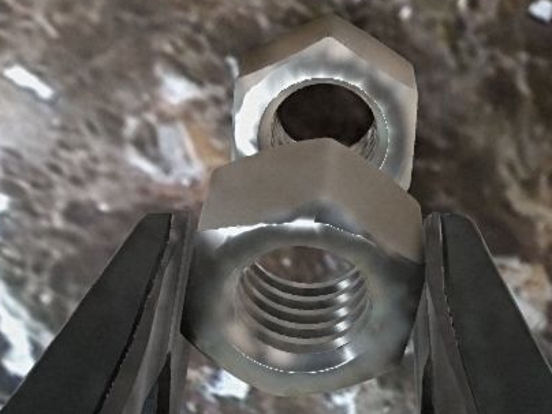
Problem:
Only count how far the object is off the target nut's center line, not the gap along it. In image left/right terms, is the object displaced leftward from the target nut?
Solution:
Yes
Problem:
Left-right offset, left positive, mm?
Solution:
0.8 mm
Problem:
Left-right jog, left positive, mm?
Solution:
-0.8 mm
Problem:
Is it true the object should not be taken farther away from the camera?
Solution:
Yes
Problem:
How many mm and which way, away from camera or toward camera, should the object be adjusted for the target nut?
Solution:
4.7 mm toward the camera.
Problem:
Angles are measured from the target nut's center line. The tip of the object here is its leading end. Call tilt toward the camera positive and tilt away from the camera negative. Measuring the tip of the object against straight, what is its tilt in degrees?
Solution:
+9.9°
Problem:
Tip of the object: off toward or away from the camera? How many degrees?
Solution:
Toward, 9.9°
